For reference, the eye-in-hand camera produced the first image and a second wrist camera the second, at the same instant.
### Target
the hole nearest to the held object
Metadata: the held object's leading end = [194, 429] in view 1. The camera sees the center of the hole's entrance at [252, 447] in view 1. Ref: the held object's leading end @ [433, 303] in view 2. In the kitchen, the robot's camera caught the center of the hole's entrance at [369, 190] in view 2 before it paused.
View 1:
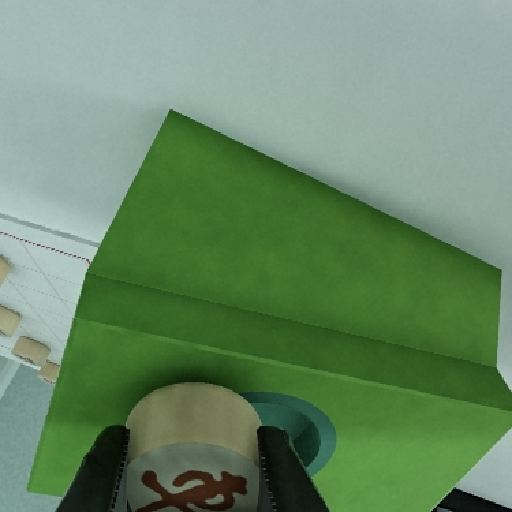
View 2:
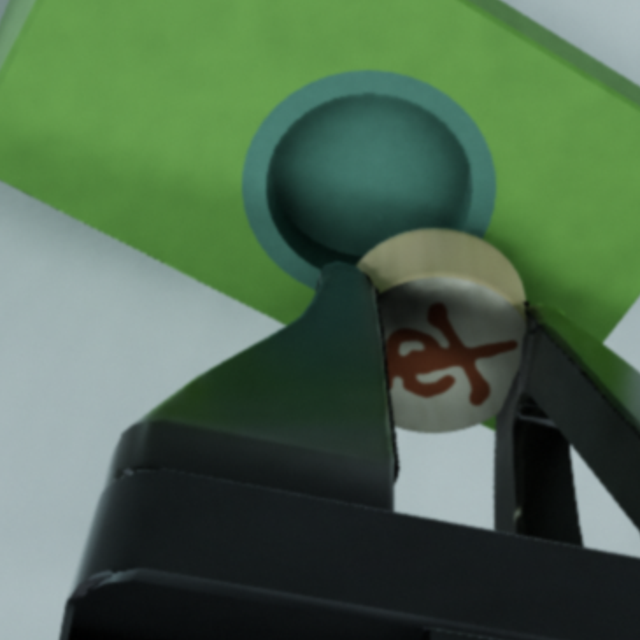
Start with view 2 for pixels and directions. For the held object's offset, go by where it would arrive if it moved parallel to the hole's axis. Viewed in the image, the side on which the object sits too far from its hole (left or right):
Right
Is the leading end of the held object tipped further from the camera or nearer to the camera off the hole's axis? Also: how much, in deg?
Nearer, 5 deg
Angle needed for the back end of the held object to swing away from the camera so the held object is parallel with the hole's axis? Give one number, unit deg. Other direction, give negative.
-5
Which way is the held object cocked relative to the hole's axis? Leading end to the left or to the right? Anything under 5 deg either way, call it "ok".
ok
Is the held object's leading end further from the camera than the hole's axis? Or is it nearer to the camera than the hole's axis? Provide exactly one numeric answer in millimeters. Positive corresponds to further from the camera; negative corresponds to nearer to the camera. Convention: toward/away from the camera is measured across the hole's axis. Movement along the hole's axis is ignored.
+14.9
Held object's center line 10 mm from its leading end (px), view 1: [192, 481]
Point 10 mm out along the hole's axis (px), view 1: [257, 497]
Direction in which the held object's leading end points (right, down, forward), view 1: [0.01, -0.44, 0.90]
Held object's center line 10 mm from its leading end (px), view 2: [435, 347]
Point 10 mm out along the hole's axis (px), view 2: [368, 223]
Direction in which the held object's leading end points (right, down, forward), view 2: [-0.06, -0.49, 0.87]
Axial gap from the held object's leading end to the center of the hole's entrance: 4.4 mm
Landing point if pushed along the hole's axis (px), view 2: [431, 287]
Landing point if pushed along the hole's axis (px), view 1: [193, 408]
